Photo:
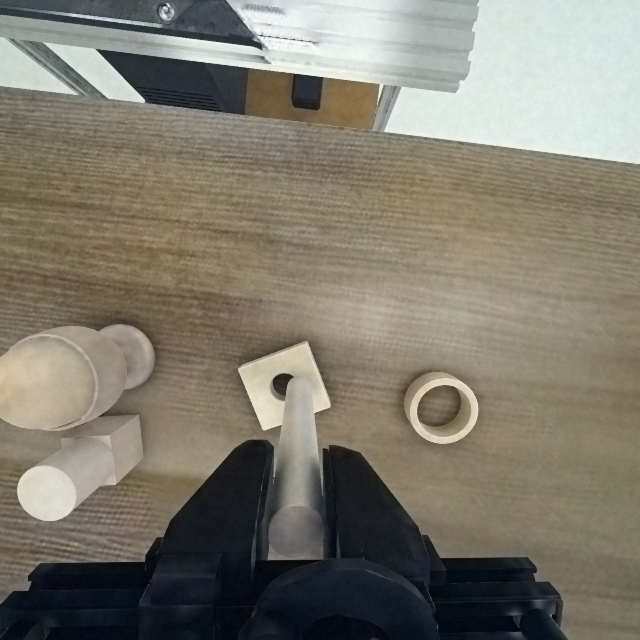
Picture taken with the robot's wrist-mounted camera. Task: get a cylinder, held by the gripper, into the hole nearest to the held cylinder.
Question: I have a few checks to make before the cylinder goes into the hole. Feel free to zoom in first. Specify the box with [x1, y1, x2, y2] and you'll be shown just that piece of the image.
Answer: [270, 330, 370, 430]
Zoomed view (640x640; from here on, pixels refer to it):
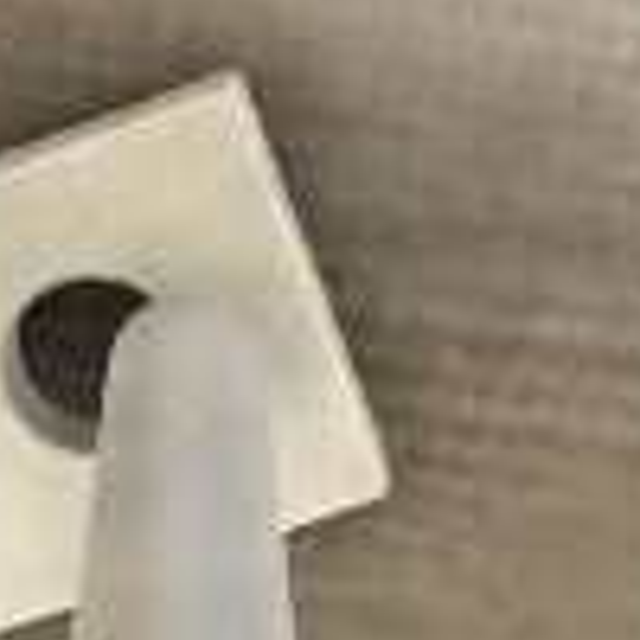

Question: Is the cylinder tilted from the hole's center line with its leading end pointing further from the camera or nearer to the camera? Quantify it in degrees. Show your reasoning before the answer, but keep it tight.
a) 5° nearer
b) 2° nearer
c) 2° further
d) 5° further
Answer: Leading end at [187, 369]
50 mm back along its center line: [192, 578]
If it were straight, that would be at [135, 590]
The difference has a component of 26.5 px nearer to the camera
At about 13.48 px/mm, that's 26.5 / 13.48 = 2.0 mm
Its tail end leans asin(2.0 / 50) = 2° that way, so its leading end points further from the camera
=> c

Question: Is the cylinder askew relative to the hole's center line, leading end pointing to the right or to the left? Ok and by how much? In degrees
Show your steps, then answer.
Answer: Leading end at [187, 369]
50 mm back along its center line: [192, 578]
If it were straight, that would be at [135, 590]
The difference has a component of 51.7 px to the right
At about 14.04 px/mm, that's 51.7 / 14.04 = 3.7 mm
Its tail end leans asin(3.7 / 50) = 4° that way, so its leading end points to the left
=> 4° left

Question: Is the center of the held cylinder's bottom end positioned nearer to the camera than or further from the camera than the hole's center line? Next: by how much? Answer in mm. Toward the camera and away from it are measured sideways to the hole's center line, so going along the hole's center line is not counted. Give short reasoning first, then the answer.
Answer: Leading end at [187, 369], hole at [92, 366]
Gap along the axis ≈ 2.3 mm
Pushed straight in, it lands at [189, 361]
Its miss has a component of 33.0 px nearer to the camera
Scale that way ≈ 10.11 px/mm
Offset = 33.0 / 10.11 = 3.3 mm
=> 3.3 mm nearer

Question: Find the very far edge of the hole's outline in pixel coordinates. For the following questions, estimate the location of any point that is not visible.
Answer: [66, 450]

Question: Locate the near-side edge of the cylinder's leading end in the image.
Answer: [210, 295]

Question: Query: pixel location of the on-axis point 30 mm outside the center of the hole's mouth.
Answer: [48, 481]

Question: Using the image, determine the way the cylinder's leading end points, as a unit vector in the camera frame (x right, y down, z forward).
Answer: [-0.07, -0.09, 0.99]

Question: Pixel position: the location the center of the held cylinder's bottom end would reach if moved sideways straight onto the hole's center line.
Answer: [89, 374]
